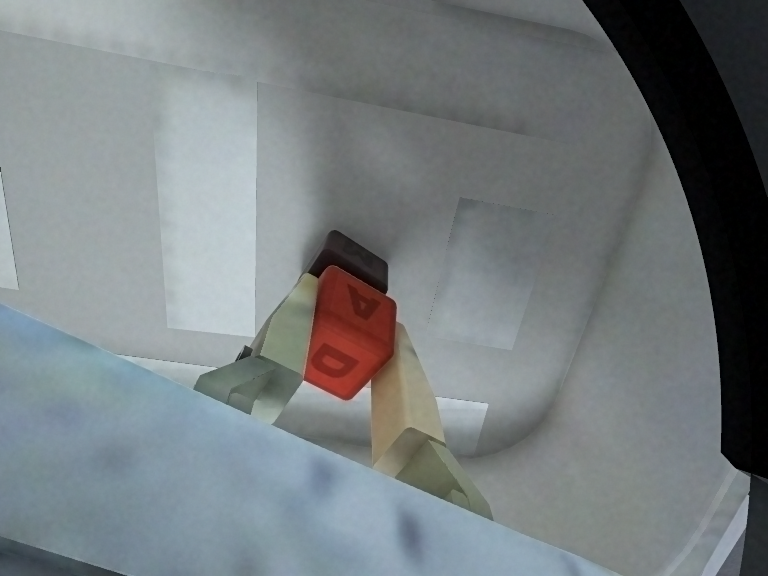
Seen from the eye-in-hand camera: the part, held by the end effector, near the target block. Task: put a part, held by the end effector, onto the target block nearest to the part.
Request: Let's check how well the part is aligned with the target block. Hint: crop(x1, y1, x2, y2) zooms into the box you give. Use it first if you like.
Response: crop(260, 170, 490, 400)
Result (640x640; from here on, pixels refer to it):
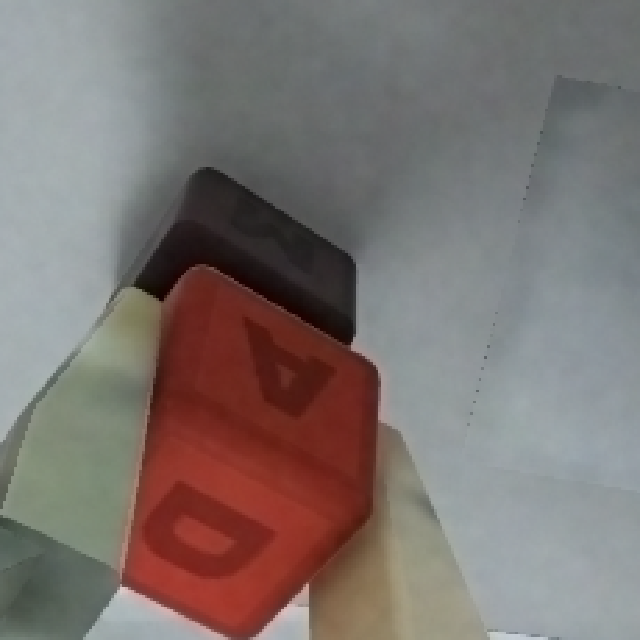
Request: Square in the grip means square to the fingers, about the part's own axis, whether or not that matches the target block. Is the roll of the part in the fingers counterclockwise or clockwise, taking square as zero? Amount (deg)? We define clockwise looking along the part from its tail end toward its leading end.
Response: 1° clockwise
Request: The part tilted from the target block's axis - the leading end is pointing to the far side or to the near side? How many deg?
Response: 12° to the near side
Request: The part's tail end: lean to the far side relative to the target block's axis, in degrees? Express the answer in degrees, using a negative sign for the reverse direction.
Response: 12
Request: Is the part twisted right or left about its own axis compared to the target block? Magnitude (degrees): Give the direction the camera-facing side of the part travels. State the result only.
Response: 1° right
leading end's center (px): (235, 380)
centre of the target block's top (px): (214, 360)
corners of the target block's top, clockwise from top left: (180, 225), (355, 336), (245, 483), (75, 383)
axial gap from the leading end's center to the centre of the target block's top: 6.3 mm
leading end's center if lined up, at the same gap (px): (210, 377)
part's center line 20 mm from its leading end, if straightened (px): (222, 442)
